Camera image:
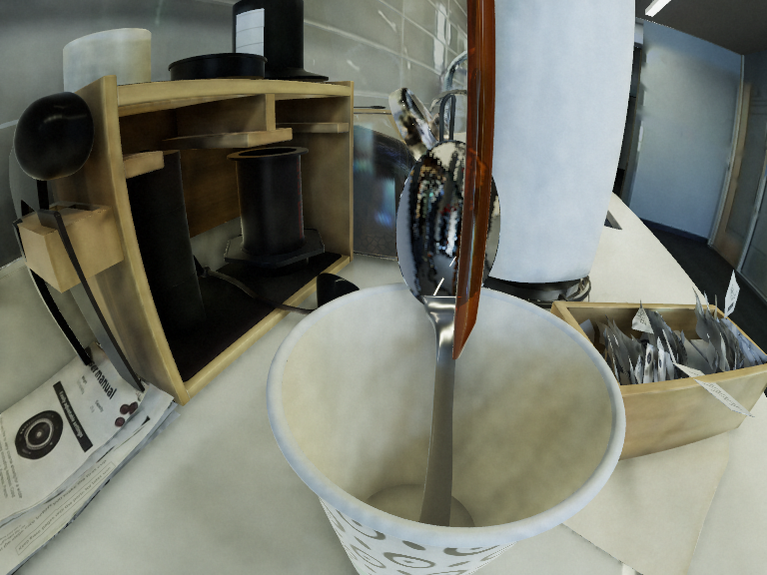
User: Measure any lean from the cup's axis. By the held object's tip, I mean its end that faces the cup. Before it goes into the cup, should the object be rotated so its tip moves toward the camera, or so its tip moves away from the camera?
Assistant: It should be rotated so its tip moves away from the camera.

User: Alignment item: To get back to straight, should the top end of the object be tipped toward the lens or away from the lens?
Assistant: The top end should be tipped 3° toward the lens.

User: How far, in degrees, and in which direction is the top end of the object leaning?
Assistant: 3° to the left

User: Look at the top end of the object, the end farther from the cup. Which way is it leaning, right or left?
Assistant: Left
